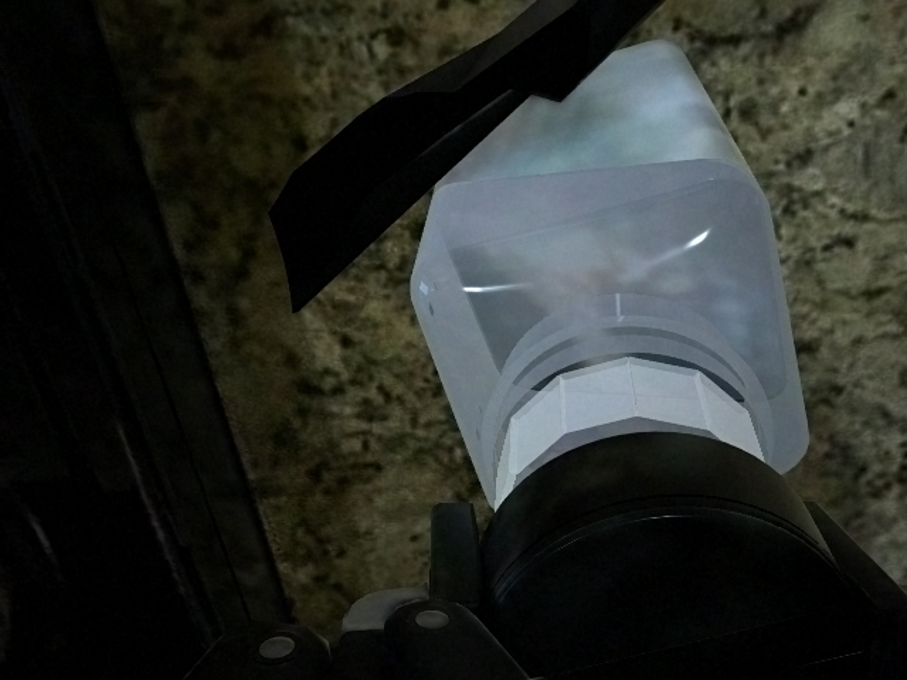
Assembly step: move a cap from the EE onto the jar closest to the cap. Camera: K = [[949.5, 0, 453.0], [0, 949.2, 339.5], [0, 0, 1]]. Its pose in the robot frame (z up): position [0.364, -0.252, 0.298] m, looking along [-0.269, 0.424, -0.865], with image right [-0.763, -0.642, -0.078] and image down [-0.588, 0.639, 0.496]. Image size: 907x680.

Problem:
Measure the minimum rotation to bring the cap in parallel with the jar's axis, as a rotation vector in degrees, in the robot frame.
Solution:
[-6, -1, 0]
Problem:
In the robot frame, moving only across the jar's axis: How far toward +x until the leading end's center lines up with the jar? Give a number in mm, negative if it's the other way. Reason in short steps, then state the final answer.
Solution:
Move to the right ≈ -0.4 mm, along [-0.63, -0.78, 0.00]
Move away from the viewer ≈ 0.2 mm, along [-0.78, 0.63, 0.00]
x: -0.4 × -0.63 + 0.2 × -0.78 = 0.1 mm
=> 0.1
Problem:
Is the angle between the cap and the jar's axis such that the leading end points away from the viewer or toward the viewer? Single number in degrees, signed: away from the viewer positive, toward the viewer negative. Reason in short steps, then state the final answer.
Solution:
If it were straight, the cap would be seen about 44° from end-on
It's seen about 40° from end-on
Its rear end leans 44 - 40 = 4° toward the viewer, so its leading end points away from the viewer
=> 4
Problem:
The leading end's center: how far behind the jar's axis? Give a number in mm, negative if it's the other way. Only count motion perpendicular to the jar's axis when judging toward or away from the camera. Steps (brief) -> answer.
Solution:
Leading end at (644, 576), jar at (634, 525)
Gap along the axis ≈ 12.3 mm
Pushed straight on, it lands at (637, 524)
Its miss has a component of 1.1 px toward the viewer
Scale that way ≈ 4.63 px/mm
Offset = 1.1 / 4.63 = 0.2 mm
=> -0.2
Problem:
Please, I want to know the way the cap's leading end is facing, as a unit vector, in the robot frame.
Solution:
[-0.01, 0.11, -0.99]
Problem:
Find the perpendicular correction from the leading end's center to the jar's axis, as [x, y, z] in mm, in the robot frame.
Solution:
[0.1, 0.5, 0.0]
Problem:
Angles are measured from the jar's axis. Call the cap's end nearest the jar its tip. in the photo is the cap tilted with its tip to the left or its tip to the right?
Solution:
left
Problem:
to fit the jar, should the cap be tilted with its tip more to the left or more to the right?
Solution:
right
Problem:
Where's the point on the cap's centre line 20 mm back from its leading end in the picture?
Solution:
(668, 671)
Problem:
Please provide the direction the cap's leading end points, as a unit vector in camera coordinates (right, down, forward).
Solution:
[0.02, -0.42, 0.91]
